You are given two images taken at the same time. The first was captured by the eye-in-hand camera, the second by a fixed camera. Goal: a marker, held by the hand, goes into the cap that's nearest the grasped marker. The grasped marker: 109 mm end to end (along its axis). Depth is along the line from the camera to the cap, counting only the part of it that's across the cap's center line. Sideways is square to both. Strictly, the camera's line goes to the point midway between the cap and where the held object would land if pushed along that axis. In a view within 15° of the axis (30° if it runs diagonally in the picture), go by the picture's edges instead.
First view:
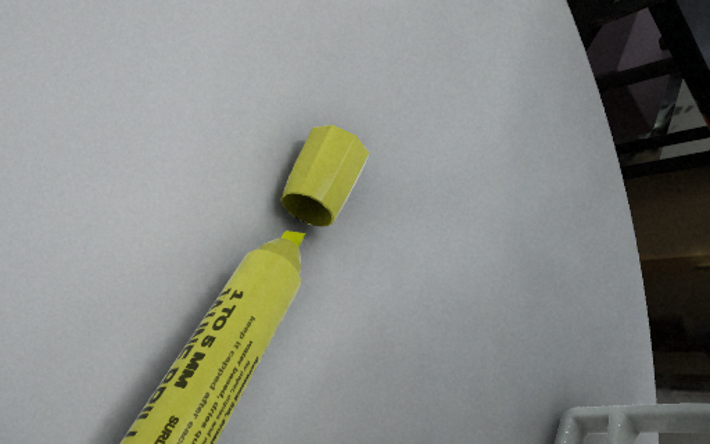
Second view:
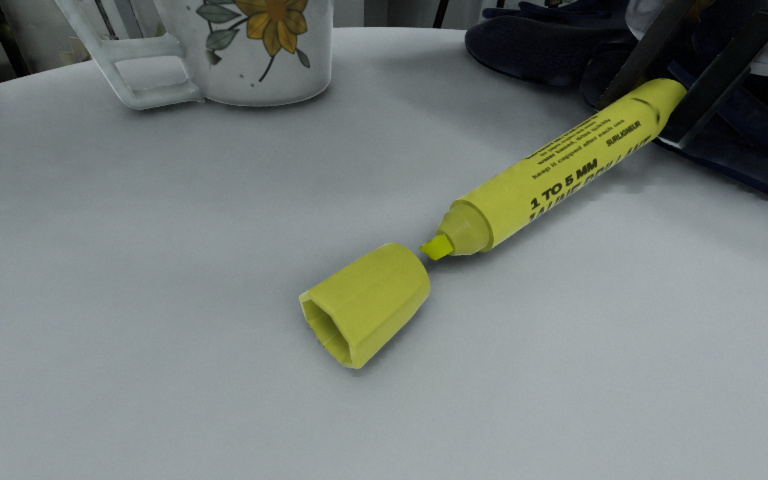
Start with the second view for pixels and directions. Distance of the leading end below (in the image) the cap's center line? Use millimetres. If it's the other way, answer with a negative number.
-0.5
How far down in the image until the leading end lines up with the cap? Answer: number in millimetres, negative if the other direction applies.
0.5
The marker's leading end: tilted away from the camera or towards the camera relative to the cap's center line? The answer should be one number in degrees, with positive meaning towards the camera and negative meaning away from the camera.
-13.9
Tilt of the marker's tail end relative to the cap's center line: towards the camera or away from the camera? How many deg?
Towards, 13.9°
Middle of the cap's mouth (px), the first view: [307, 209]
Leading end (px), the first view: [298, 231]
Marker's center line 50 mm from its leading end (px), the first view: [209, 381]
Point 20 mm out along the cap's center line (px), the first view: [276, 270]
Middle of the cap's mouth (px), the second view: [404, 271]
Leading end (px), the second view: [422, 254]
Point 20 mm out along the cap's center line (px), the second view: [452, 234]
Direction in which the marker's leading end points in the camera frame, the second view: [-0.81, 0.48, -0.32]
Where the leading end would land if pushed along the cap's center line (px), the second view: [403, 269]
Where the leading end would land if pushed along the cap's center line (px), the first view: [309, 210]
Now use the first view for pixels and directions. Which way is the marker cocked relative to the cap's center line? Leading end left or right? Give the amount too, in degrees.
Right, 3.4°
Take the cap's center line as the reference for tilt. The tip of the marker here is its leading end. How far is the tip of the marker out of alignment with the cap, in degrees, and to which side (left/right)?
3.4 degrees, right
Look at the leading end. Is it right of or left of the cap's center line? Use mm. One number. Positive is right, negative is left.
0.6
